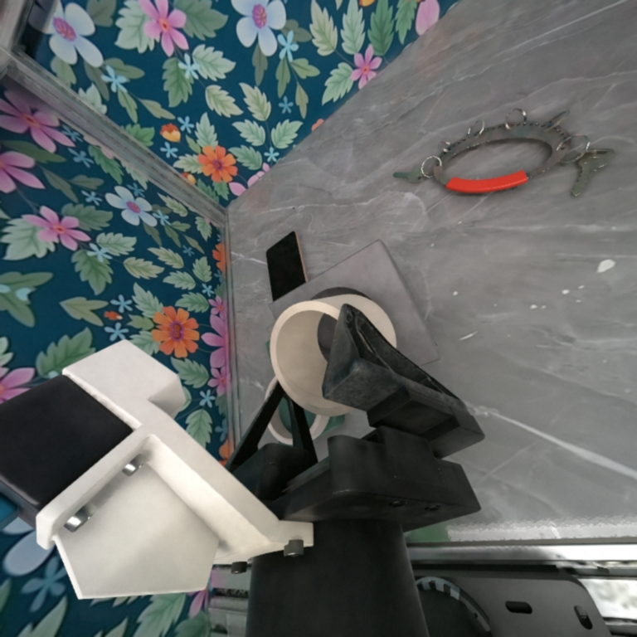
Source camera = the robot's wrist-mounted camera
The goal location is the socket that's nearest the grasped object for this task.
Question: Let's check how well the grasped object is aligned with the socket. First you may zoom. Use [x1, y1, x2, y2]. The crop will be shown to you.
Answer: [260, 220, 450, 410]
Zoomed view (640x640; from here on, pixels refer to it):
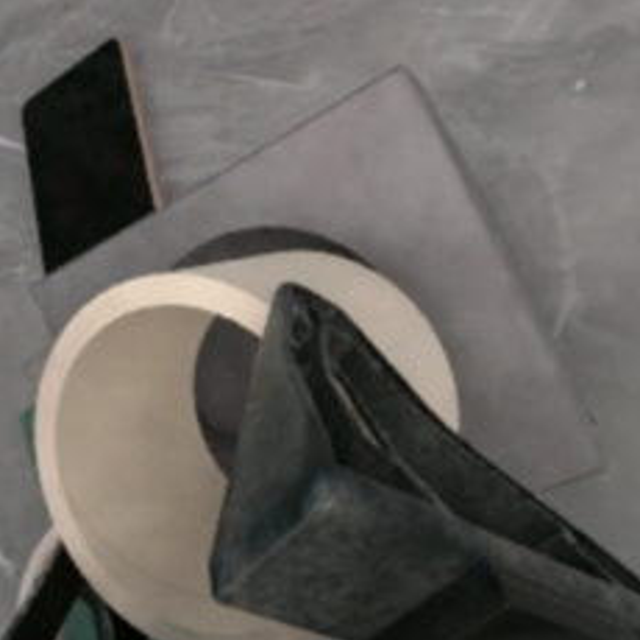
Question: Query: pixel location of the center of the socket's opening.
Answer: [271, 376]
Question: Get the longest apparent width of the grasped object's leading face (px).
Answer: 310 px
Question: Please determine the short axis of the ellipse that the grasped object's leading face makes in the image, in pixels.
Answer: 270 px
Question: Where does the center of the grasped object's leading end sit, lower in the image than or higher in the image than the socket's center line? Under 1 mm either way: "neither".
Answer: Lower
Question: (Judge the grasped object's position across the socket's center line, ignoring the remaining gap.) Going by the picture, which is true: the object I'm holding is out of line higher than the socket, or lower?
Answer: lower
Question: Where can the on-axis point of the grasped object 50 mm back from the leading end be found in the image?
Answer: [204, 459]
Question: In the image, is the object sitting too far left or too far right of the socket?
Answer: Right
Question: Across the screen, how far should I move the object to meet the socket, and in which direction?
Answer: 11 mm to the left
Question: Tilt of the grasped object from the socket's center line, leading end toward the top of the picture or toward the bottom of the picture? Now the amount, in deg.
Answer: Down, 2 degrees
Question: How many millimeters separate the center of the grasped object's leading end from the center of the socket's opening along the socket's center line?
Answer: 12 mm
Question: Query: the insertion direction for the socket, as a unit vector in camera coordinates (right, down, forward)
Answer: [0.33, -0.23, 0.92]
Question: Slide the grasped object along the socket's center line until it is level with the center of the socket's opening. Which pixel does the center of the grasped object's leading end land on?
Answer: [312, 390]
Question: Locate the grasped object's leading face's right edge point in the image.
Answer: [458, 431]
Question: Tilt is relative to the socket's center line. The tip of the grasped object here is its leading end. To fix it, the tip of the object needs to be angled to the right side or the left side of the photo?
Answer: It needs to be angled to the left side.
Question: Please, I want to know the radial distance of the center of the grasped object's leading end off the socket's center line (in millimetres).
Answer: 12 mm
